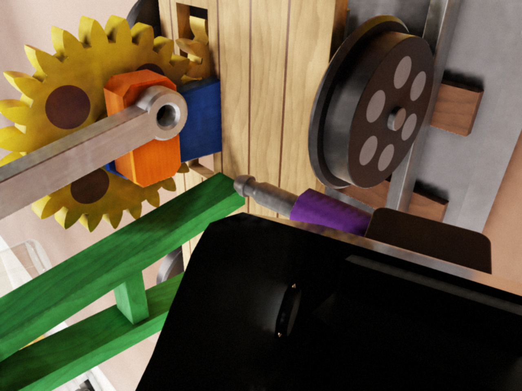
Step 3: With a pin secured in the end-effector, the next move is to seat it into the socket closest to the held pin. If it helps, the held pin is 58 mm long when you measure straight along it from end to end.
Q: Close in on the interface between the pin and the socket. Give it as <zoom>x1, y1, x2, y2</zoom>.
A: <zoom>110, 10, 380, 280</zoom>
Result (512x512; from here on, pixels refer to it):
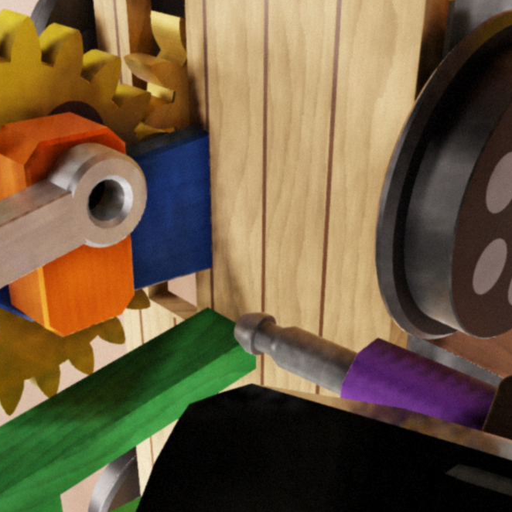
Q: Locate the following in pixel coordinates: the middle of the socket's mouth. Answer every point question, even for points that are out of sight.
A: (109, 202)
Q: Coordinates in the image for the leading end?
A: (242, 326)
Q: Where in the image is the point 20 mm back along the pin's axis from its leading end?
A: (364, 381)
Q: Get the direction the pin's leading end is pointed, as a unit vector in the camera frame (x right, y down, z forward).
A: [-0.80, -0.36, 0.47]
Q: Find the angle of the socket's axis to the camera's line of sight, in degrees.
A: 39°
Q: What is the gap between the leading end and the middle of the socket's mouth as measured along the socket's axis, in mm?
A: 28.2 mm
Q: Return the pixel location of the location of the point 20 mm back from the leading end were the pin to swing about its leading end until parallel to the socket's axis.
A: (352, 385)
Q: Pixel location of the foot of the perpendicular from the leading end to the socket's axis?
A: (236, 262)
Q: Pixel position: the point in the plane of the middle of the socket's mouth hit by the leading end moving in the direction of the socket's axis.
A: (121, 260)
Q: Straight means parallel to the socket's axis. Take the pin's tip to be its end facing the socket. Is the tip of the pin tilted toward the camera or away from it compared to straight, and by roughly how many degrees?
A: Toward the camera, 7°
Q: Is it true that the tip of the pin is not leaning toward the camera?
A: No
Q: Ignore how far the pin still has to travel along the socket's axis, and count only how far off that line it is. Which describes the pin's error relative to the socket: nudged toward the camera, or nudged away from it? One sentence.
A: It's nudged away from the camera.
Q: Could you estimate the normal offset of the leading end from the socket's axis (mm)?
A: 10.3 mm
